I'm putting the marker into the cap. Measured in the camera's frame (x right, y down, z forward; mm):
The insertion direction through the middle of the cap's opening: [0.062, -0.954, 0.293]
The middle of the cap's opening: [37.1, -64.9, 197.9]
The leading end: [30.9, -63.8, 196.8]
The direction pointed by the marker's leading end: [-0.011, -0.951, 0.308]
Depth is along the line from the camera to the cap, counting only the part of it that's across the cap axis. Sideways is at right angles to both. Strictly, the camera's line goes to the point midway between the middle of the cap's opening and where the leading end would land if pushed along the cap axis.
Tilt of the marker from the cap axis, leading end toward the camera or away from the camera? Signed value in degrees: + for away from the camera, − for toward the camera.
0

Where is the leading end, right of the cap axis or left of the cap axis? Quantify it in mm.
5.9 mm left

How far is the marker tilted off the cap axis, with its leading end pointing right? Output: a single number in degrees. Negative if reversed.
-4

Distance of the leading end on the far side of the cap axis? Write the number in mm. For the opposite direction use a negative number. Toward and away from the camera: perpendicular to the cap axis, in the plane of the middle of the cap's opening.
-1.6
